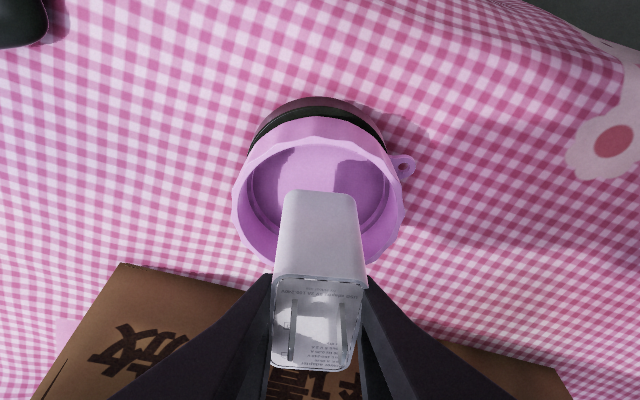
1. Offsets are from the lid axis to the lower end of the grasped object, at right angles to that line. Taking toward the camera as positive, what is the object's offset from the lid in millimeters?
-3 mm

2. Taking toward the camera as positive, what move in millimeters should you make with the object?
3 mm

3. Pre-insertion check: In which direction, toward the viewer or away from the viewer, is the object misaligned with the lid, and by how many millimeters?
Away from the viewer, 3 mm

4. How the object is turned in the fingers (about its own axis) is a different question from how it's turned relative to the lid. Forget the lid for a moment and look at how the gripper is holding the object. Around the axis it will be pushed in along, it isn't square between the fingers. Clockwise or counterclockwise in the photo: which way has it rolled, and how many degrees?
clockwise, 6 degrees

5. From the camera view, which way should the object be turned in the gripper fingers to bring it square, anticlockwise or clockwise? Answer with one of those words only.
anticlockwise

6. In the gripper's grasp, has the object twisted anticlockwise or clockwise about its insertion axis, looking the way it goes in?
Clockwise
